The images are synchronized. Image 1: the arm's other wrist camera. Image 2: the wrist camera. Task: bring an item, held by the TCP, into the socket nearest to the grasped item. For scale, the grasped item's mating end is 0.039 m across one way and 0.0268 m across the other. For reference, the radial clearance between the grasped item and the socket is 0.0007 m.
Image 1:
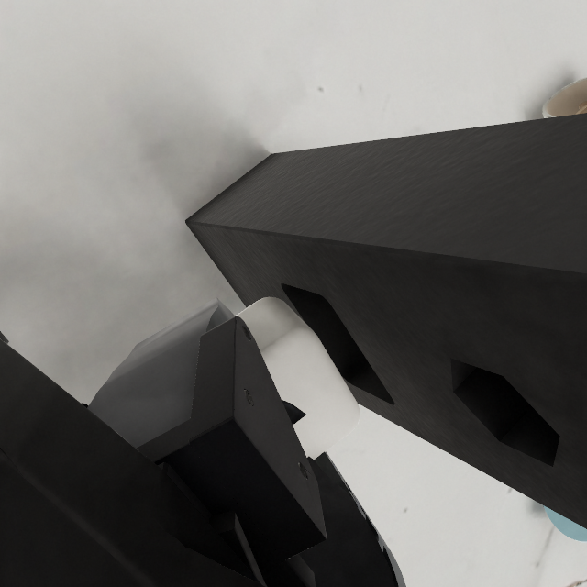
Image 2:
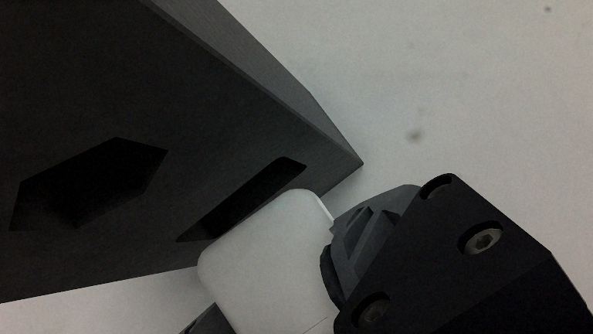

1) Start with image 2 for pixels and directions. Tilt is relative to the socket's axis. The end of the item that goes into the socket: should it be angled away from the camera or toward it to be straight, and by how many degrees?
Away from the camera, 10°
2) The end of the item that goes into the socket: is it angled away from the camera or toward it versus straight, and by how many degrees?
Toward the camera, 10°
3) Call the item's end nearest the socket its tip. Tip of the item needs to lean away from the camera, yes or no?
Yes
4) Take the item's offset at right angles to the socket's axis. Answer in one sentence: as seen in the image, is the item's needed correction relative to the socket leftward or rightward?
Its needed correction is rightward.
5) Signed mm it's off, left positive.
1 mm
